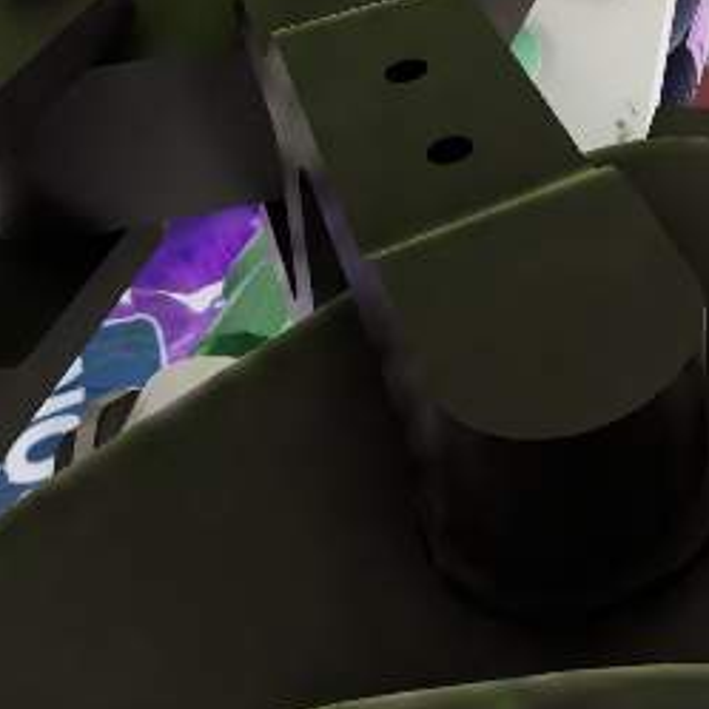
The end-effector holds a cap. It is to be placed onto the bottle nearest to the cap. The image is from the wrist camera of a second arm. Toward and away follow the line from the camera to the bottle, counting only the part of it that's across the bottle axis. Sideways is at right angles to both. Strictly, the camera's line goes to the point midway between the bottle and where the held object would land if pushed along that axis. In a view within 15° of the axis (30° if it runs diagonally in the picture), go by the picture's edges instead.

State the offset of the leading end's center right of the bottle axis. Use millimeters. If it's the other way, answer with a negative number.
-2.7

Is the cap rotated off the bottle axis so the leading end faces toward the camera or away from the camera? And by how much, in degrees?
toward, 9°

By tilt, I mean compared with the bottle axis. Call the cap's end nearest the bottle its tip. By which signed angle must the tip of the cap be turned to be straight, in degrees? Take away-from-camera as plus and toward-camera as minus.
+9°

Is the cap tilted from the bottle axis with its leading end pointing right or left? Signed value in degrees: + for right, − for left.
-10

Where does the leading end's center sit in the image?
(223, 401)

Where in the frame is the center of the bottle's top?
(247, 381)

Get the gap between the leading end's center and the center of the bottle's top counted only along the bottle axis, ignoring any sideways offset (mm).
7.9 mm

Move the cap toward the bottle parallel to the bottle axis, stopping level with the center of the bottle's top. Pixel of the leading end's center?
(237, 380)

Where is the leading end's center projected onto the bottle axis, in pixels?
(233, 402)
